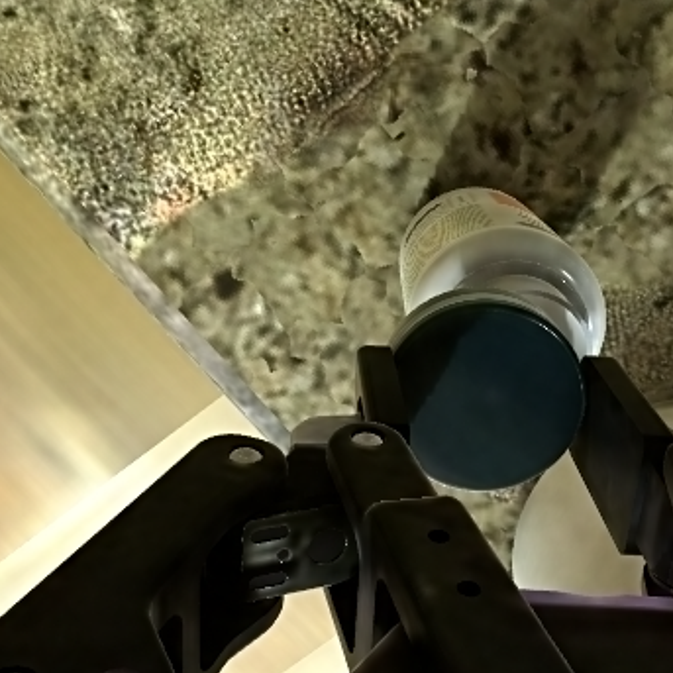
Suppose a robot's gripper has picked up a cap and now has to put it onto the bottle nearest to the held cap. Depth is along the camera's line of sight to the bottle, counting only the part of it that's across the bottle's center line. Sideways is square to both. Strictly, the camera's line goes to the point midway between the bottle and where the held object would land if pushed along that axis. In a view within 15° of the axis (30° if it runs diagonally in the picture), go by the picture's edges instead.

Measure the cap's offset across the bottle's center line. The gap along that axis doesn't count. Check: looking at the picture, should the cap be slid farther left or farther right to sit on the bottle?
Farther right
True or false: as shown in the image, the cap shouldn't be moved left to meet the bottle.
True
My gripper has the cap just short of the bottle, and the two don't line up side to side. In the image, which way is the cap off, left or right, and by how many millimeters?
Left, 11.6 mm
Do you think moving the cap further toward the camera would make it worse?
Yes
